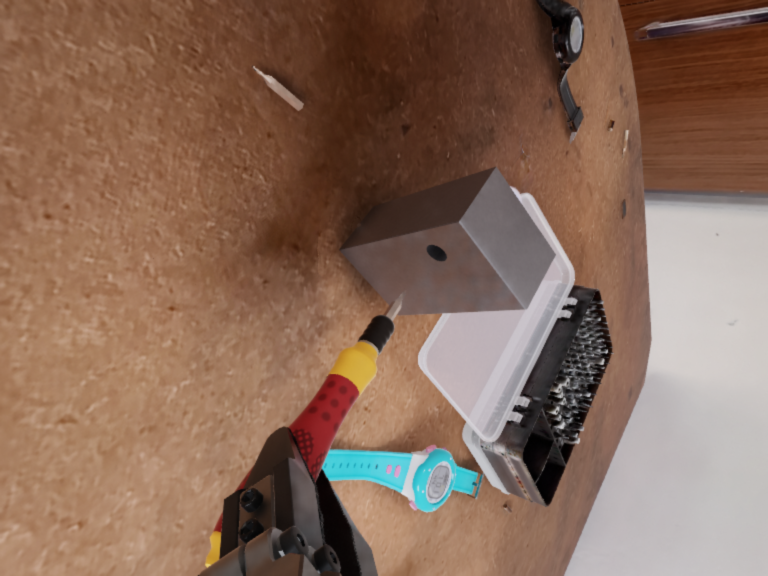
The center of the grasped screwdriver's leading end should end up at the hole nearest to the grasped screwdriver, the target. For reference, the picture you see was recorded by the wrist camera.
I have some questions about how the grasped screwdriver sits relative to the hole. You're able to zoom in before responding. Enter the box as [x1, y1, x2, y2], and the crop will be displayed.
[360, 200, 500, 340]
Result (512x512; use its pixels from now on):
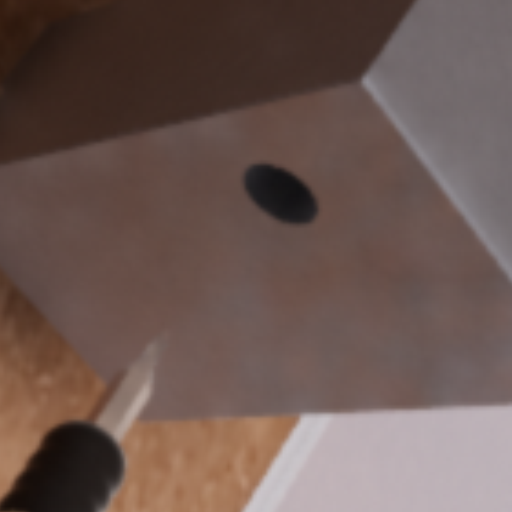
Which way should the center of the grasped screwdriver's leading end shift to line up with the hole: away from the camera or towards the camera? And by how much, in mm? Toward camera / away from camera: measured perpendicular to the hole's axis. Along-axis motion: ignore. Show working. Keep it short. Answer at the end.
Leading end at [167, 331], hole at [280, 194]
Gap along the axis ≈ 20.7 mm
Pushed straight in, it lands at [252, 206]
Its miss has a component of 25.8 px away from the camera
Scale that way ≈ 4.57 px/mm
Offset = 25.8 / 4.57 = 5.6 mm
=> 5.6 mm towards
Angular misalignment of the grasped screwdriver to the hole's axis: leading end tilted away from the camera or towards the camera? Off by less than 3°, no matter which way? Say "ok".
Away
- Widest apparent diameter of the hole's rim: 84 px
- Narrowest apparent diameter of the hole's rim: 46 px
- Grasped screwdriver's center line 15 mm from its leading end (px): [111, 416]
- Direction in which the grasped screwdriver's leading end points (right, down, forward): [0.44, -0.63, 0.64]
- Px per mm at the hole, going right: 8.5
